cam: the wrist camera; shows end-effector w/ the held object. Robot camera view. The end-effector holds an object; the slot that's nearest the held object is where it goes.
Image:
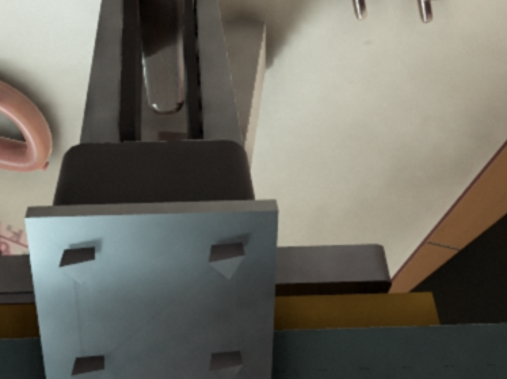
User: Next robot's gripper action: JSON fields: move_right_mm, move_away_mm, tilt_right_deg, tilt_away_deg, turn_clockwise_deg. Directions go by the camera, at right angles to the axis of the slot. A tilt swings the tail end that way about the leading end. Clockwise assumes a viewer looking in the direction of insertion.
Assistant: {"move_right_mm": 2.9, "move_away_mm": -6.1, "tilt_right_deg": 0, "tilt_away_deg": -1, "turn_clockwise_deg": 12}
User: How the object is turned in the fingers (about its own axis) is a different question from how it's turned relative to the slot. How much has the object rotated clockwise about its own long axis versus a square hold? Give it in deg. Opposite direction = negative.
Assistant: -0.6
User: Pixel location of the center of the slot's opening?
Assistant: (180, 138)
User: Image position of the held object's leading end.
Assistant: (166, 116)
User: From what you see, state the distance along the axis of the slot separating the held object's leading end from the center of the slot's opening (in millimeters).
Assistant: 2.5 mm
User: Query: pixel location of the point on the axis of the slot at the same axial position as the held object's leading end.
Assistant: (179, 130)
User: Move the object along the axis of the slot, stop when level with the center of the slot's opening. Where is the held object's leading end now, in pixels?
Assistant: (167, 124)
